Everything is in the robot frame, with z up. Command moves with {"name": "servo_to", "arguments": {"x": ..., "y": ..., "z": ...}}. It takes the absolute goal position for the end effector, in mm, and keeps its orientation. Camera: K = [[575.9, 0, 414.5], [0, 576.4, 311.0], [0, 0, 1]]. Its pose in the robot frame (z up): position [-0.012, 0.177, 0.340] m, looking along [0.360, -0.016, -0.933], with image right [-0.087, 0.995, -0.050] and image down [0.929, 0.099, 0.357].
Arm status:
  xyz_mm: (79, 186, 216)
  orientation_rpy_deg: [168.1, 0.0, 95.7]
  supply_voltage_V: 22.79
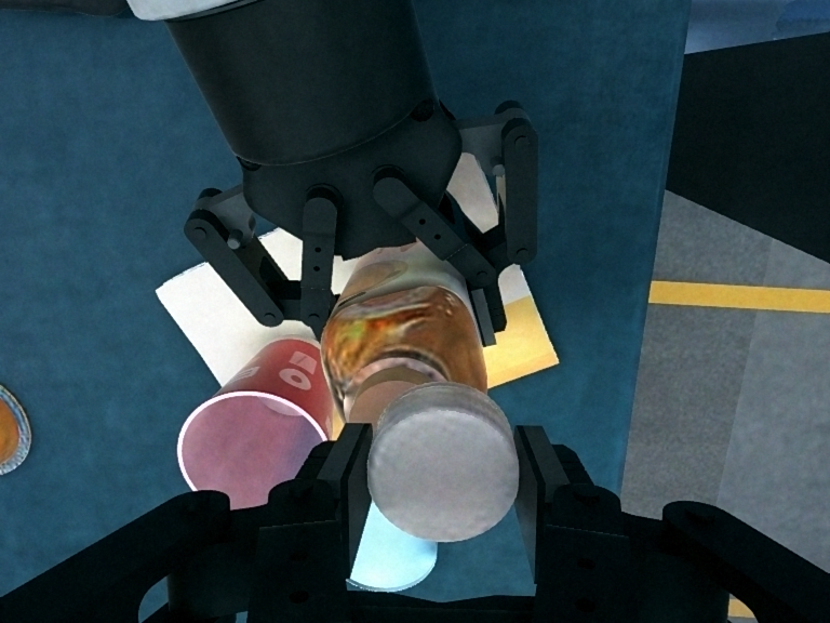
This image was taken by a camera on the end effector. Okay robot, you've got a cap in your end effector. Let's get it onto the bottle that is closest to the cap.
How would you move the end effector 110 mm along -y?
{"name": "servo_to", "arguments": {"x": 79, "y": 76, "z": 216}}
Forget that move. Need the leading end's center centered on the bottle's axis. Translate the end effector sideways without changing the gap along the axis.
{"name": "servo_to", "arguments": {"x": 90, "y": 172, "z": 216}}
